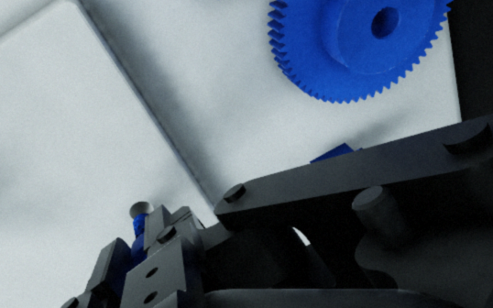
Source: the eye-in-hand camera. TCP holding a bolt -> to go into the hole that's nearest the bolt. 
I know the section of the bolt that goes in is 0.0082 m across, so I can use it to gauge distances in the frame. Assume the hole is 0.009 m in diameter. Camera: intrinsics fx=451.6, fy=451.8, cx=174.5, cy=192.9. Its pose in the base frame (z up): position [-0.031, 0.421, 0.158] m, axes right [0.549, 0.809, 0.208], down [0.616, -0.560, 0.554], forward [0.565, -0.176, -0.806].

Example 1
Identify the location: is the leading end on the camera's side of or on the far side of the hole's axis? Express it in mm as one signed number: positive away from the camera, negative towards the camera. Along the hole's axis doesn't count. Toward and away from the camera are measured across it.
0
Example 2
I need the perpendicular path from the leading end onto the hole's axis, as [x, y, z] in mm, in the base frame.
[-0.3, 0.3, 0.0]
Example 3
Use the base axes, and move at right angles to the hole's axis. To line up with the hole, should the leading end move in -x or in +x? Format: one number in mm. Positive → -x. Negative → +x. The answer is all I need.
0
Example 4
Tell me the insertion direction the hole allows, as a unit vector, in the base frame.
[0.00, 0.00, -1.00]
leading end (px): (143, 222)
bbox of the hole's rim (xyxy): [129, 201, 153, 220]
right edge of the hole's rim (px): (153, 208)
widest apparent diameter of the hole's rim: 24 px
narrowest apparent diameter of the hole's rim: 19 px
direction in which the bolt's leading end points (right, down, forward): [-0.17, -0.37, 0.91]
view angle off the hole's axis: 37°
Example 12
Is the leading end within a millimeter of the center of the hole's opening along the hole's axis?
no
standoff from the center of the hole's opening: 6 mm
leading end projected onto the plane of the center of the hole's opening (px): (141, 212)
